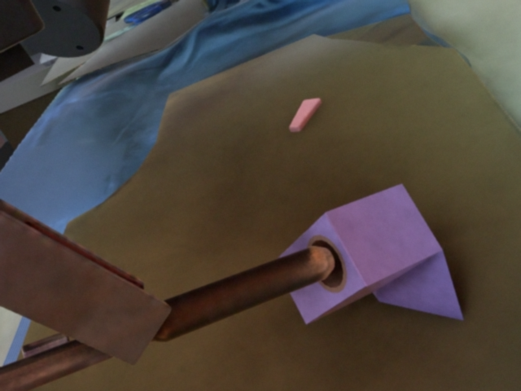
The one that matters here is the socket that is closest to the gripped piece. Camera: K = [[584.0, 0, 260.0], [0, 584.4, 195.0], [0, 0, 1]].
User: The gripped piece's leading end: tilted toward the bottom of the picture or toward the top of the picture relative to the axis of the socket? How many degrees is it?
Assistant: 2 degrees down
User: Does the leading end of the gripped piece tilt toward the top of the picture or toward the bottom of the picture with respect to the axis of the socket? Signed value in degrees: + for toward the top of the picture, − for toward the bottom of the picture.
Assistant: -2
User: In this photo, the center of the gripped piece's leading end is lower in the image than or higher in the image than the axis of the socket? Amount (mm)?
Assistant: 1 mm higher
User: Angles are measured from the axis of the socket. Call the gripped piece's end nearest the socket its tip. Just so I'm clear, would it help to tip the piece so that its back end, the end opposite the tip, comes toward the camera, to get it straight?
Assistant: Yes
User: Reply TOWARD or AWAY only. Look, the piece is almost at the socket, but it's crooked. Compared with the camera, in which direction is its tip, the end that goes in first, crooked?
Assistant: TOWARD
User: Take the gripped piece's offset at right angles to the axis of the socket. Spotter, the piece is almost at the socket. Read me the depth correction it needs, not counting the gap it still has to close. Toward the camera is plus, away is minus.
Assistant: -7 mm
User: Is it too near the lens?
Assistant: Yes
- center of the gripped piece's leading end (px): (327, 258)
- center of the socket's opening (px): (326, 264)
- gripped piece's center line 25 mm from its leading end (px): (263, 283)
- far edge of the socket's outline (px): (313, 269)
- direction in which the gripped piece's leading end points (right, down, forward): [0.86, -0.26, 0.44]
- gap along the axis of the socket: 3 mm
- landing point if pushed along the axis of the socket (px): (335, 255)
